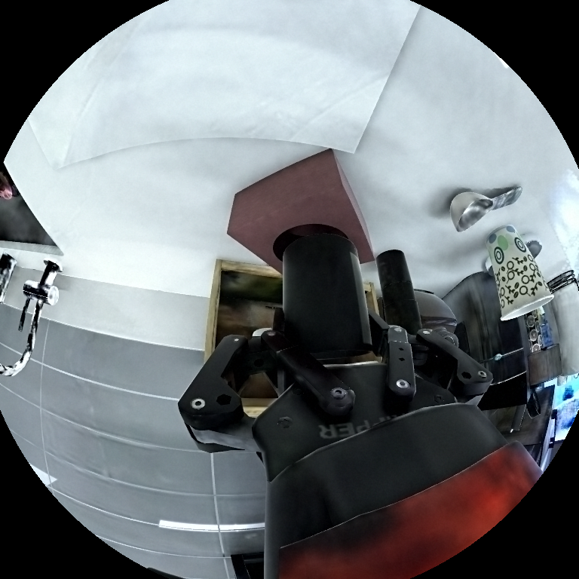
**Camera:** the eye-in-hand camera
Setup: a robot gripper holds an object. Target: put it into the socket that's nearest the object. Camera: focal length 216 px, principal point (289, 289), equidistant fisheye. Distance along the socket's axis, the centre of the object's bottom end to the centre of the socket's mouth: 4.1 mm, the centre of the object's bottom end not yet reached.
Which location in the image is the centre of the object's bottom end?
(320, 254)
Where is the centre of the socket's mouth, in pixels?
(311, 249)
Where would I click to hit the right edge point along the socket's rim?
(349, 246)
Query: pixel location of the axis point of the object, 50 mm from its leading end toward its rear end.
(324, 311)
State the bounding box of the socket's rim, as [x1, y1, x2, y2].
[272, 223, 349, 267]
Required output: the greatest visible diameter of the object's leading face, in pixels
73 px
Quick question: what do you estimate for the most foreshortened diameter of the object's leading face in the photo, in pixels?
39 px
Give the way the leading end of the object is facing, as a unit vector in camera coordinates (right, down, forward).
[-0.02, -0.92, 0.39]
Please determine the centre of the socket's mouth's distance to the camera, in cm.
18.3 cm
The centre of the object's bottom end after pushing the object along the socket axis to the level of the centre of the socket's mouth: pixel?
(319, 250)
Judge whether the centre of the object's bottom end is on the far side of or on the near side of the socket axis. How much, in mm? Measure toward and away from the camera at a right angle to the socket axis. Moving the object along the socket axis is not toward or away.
Far side, 3 mm
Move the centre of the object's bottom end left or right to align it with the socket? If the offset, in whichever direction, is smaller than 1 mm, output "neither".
Left
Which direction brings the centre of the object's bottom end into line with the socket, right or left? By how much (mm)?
Left, 7 mm
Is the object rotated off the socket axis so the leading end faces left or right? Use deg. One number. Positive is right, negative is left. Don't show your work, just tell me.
-0.4
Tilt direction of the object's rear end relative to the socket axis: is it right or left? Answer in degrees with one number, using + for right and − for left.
0.4
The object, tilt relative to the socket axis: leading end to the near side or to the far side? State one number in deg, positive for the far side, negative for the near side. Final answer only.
-0.7
